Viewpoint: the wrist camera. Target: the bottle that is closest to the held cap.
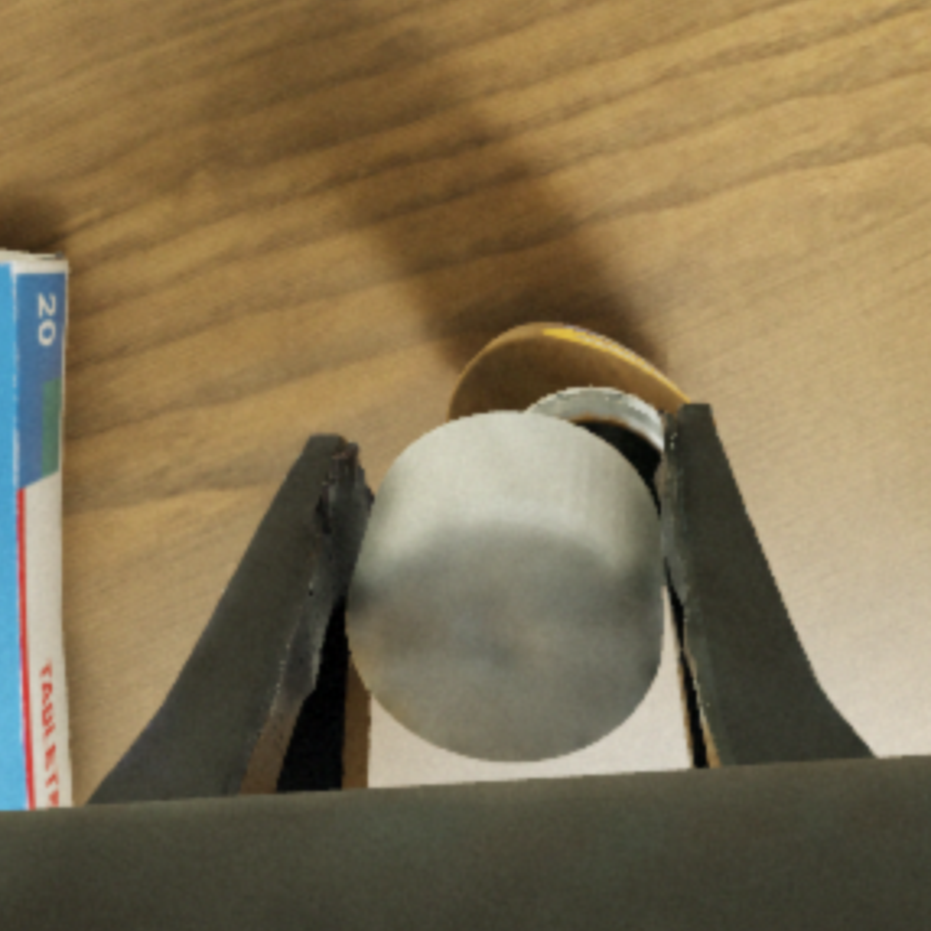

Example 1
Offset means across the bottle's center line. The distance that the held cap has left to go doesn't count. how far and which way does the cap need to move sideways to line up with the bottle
8.8 mm right

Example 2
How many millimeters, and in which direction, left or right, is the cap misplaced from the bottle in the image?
8.8 mm, left

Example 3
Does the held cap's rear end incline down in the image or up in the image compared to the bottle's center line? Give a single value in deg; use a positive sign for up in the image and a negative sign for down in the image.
-24

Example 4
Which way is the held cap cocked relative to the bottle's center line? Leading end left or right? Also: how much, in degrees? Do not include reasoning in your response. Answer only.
Right, 2°

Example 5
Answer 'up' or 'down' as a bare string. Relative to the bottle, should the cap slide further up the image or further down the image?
down

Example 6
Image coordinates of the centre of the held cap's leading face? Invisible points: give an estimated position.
x=515, y=539

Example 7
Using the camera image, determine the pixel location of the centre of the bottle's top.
x=593, y=514

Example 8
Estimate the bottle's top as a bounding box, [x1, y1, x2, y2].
[498, 418, 688, 612]

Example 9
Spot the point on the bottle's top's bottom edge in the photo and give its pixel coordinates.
x=594, y=613

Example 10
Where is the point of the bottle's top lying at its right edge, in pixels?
x=689, y=515

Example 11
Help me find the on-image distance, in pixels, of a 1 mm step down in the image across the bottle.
7.7

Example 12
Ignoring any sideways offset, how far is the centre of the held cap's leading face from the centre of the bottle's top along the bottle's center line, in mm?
Unclear when looking along the axis: probably 32 to 51 mm. A look from the side would settle it.
